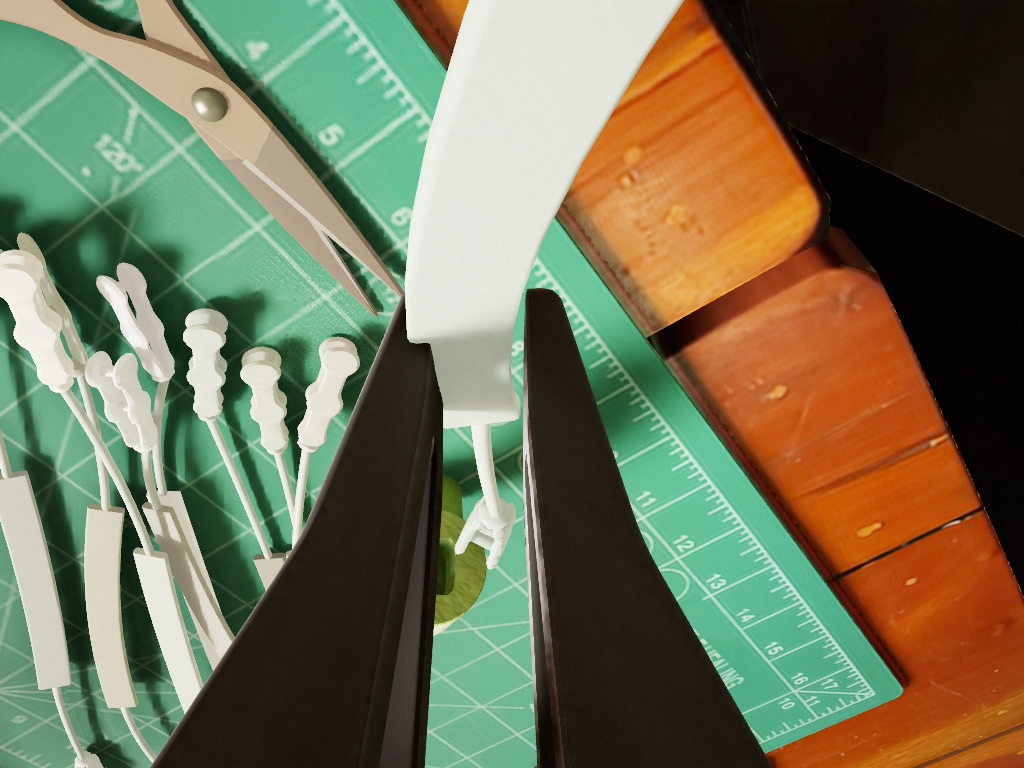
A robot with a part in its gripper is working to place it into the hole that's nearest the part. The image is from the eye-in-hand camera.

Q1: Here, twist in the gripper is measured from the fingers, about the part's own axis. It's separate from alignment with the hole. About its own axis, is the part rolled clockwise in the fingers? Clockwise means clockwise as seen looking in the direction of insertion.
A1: yes
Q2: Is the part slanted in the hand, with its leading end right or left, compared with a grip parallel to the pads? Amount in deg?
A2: left, 8 degrees
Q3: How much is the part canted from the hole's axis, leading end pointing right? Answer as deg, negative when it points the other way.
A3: 1
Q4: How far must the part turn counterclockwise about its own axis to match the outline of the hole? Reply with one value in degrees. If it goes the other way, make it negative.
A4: 22
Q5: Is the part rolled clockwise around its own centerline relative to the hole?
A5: yes
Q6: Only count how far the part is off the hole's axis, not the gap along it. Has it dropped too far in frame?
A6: No
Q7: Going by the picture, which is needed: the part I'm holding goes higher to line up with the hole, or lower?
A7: lower
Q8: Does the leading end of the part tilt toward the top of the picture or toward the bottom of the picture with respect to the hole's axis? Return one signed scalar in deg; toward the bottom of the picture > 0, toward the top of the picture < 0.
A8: -1
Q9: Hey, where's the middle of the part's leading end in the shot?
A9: (481,542)
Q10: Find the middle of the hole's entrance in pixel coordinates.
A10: (428,565)
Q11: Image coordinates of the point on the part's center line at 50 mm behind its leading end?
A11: (517,495)
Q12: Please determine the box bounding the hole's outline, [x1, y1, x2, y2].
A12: [398, 535, 457, 595]
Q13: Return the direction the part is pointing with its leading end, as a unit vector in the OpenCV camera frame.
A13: [-0.15, 0.32, 0.94]
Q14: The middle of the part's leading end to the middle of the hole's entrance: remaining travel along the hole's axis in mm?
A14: Hard to tell from nearly end-on: probably 19 to 42 mm. A look from the side would help.
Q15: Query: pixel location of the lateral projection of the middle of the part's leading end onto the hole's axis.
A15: (439,547)
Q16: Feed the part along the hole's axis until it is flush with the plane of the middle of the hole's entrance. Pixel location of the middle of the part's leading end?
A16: (466,561)
